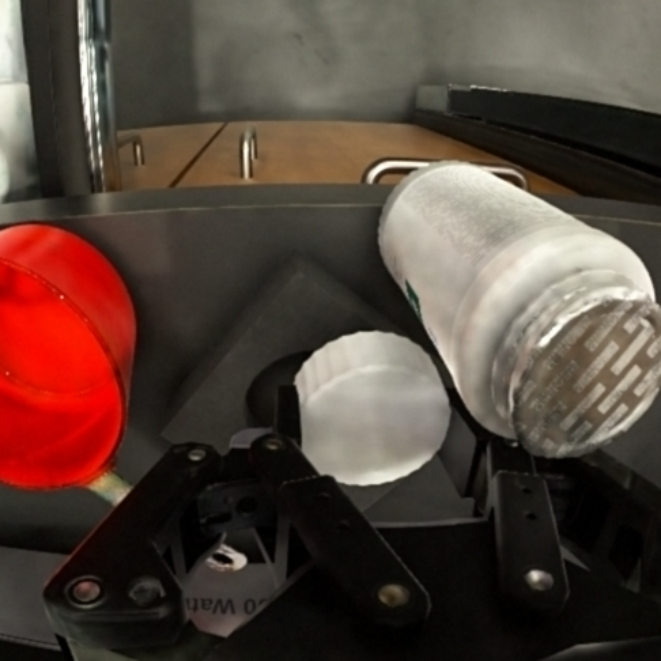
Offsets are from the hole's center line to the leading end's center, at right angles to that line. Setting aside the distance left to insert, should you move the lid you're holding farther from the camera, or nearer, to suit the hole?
Farther

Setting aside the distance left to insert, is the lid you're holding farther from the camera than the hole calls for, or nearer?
Nearer

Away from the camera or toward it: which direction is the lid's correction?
Away from the camera.

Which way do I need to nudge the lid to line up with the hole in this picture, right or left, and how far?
Left, 19 mm

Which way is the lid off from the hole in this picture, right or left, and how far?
Right, 19 mm

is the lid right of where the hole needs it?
yes
